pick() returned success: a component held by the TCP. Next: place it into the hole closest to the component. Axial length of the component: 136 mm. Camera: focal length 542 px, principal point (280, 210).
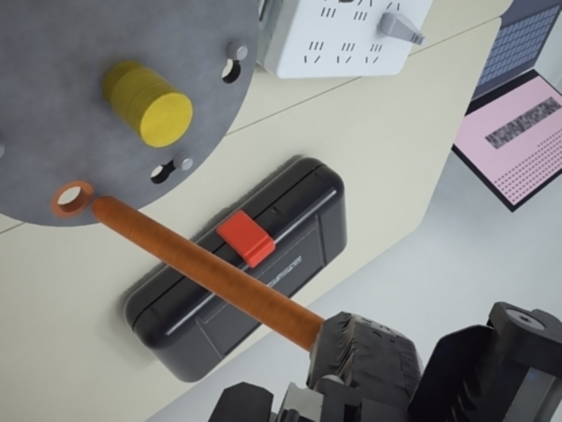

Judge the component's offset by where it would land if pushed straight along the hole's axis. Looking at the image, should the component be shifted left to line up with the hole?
Yes
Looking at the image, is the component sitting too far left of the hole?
No
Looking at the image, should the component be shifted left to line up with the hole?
Yes
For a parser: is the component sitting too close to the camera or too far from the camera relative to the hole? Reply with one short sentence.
It is too far from the camera.
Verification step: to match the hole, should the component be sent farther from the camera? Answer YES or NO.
NO
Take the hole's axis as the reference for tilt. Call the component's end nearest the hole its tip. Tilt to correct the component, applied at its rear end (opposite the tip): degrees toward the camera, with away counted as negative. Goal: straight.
-2°
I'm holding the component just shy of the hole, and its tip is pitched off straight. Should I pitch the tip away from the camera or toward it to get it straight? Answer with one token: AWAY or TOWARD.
TOWARD
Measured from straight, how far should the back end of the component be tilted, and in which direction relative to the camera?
2°, away from the camera
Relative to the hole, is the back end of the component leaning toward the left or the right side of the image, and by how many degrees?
Toward the right side, 13 degrees
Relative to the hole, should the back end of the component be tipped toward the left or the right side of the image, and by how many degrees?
Toward the left side, 13 degrees
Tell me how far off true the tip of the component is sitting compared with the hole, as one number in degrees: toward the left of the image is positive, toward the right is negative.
13°
